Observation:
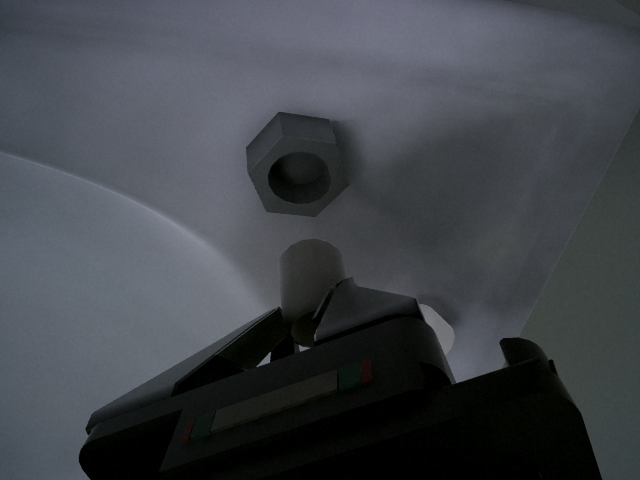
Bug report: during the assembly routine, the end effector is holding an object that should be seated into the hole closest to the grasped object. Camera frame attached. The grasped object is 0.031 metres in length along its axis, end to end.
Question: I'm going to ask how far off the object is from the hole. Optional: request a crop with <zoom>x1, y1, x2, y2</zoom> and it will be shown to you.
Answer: <zoom>170, 90, 420, 340</zoom>
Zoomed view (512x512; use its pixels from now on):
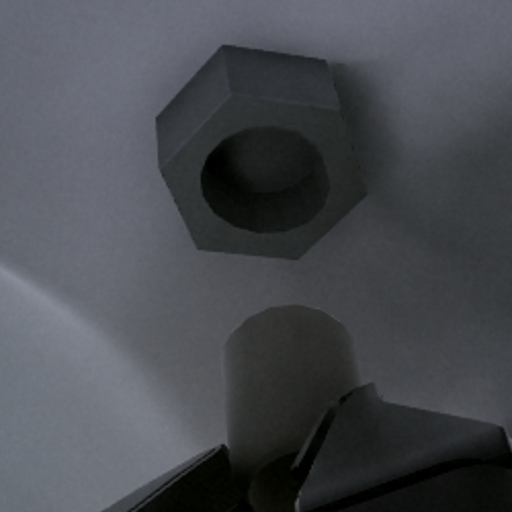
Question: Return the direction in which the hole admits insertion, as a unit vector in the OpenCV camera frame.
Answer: [-0.13, -0.64, 0.75]
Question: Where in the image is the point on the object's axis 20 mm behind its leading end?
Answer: (304, 434)
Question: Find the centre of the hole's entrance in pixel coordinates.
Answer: (266, 183)
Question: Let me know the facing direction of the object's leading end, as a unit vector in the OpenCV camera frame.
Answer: [-0.13, -0.65, 0.74]
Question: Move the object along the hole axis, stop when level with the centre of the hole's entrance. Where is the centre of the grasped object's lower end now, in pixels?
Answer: (268, 234)
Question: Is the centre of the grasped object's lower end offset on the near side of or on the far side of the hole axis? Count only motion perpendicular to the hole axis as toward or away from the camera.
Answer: far side
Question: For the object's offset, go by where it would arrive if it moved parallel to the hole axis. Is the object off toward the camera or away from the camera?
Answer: away from the camera
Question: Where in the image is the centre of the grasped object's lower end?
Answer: (289, 350)
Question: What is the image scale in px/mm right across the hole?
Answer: 5.2
